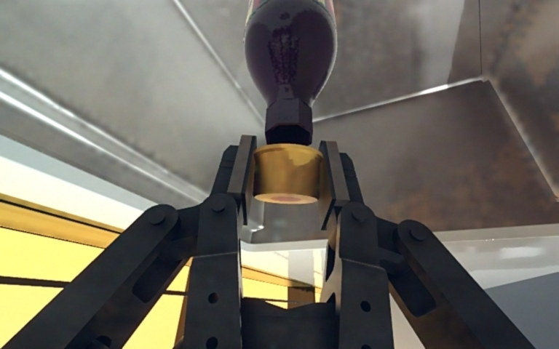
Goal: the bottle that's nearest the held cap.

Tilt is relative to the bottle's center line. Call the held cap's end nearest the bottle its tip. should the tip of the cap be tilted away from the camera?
yes

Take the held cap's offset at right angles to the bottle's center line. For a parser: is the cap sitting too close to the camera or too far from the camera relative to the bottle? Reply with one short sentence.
It is too close to the camera.
